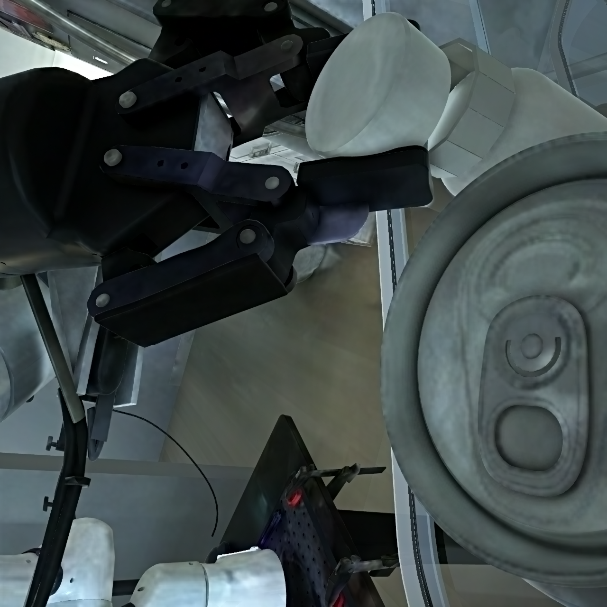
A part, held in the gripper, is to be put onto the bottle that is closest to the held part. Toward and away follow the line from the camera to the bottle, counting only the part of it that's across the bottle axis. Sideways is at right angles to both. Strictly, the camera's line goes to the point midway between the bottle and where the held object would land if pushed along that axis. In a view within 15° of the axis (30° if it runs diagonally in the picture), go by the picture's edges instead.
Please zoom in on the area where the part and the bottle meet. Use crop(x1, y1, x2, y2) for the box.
crop(270, 50, 520, 300)
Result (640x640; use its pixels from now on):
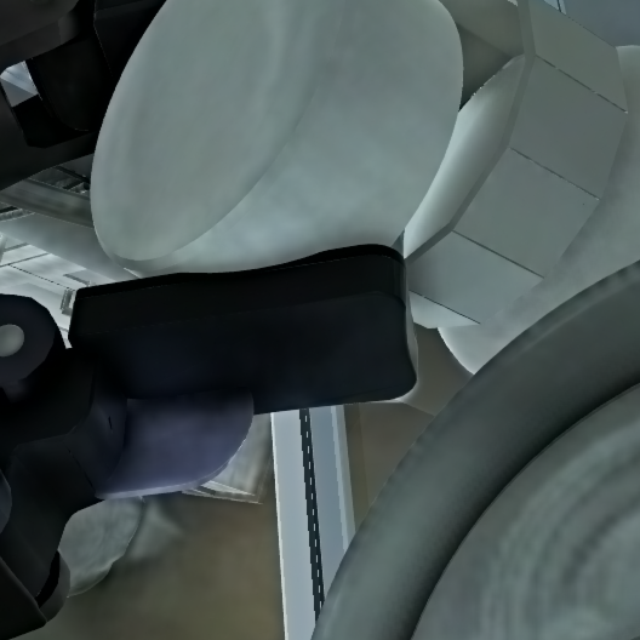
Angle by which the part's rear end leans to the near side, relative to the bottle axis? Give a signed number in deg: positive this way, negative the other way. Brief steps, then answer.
Leading end at (313, 166)
10 mm back along its center line: (256, 125)
If it were straight, that would be at (248, 132)
The difference has a component of 3.4 px to the near side
At about 3.71 px/mm, that's 3.4 / 3.71 = 0.9 mm
Its rear end leans asin(0.9 / 10) = 5° that way, so its leading end points to the far side
=> 5
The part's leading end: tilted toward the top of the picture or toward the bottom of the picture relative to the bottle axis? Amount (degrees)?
Down, 6°
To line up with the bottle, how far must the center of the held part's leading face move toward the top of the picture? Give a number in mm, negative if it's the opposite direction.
8.1
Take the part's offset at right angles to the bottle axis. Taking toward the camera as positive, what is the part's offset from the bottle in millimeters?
-4.4 mm
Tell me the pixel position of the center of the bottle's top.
(407, 133)
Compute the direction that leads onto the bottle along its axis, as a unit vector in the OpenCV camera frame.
[0.86, 0.22, 0.46]
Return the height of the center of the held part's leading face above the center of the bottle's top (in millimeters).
7.0 mm
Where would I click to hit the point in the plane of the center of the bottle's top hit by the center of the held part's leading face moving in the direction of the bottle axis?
(356, 188)
